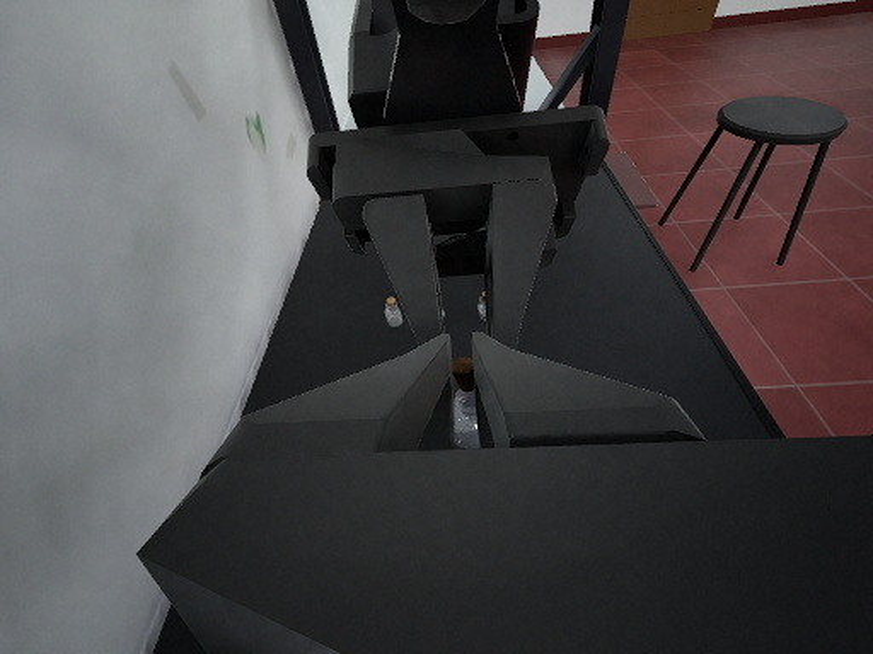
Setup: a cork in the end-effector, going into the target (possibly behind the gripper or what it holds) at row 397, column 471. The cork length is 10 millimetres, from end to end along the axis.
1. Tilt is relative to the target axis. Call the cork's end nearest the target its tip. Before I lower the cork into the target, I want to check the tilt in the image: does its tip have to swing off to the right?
No
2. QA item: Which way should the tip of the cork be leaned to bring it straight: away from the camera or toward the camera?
The tip should be leaned 10° away from the camera.
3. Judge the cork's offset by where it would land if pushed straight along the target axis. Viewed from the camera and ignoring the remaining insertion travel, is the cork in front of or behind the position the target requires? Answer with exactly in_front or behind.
behind
